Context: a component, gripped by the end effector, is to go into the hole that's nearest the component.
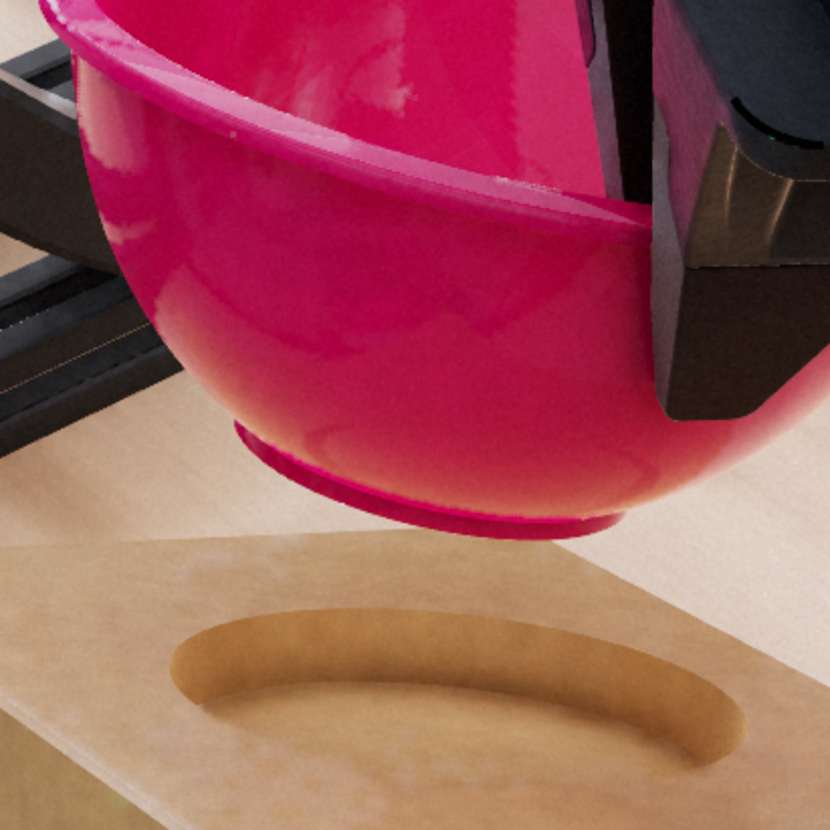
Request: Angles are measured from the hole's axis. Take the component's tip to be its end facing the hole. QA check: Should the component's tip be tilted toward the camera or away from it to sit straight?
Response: The tip should be tilted 6° toward the camera.
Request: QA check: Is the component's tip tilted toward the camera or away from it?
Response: The tip is tilted 6° away from the camera.
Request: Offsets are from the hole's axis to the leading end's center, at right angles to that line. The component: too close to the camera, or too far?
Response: Too far
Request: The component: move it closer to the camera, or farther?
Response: Closer
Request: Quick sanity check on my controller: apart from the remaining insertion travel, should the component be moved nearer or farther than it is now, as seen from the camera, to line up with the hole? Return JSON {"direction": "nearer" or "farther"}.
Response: {"direction": "nearer"}
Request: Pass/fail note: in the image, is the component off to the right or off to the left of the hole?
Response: Off to the left
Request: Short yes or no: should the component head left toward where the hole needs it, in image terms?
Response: No
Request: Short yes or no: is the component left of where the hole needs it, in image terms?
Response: Yes
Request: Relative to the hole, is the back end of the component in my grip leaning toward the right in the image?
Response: Yes
